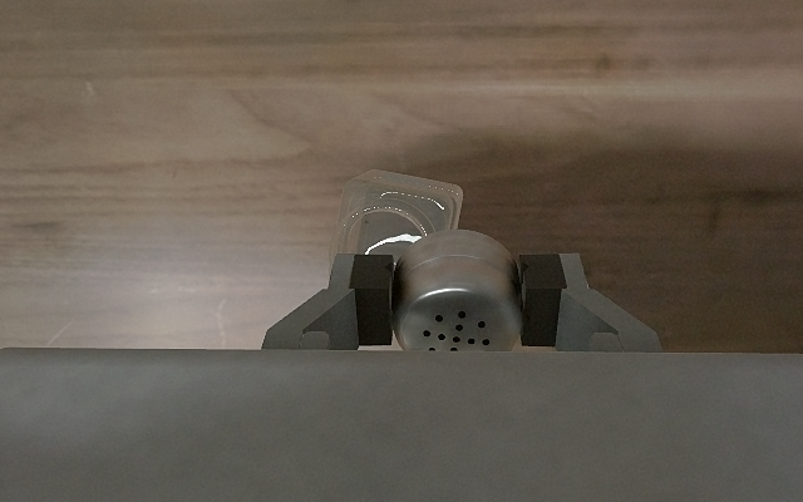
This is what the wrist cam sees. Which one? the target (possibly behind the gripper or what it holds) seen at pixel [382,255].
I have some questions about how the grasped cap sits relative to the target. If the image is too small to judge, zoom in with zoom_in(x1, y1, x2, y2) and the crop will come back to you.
zoom_in(270, 92, 680, 502)
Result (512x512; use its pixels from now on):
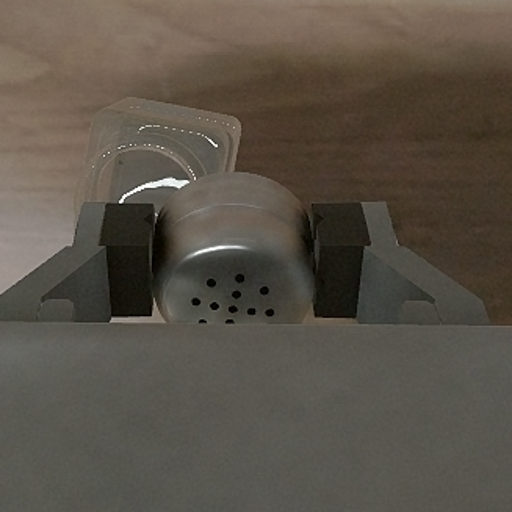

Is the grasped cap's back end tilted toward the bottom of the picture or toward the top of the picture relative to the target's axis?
down

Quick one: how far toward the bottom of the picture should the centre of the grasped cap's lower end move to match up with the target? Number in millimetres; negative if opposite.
-5

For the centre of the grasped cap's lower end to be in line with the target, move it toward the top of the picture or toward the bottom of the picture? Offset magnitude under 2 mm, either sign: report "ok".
up

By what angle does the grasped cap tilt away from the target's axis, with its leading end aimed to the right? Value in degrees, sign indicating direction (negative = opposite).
-1

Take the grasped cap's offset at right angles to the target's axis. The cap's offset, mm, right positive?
21 mm
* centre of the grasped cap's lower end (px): (232, 238)
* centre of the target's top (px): (140, 204)
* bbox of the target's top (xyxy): [73, 136, 207, 271]
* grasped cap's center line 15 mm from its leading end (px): (232, 284)
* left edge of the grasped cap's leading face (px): (153, 238)
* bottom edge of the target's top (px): (140, 271)
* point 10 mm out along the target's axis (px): (135, 210)
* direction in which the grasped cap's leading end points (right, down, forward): [0.06, -0.55, 0.83]

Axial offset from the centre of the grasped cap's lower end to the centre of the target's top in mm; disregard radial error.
Hard to tell from nearly end-on: about 0 to 20 mm. A side view would settle it.
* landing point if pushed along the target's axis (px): (232, 228)
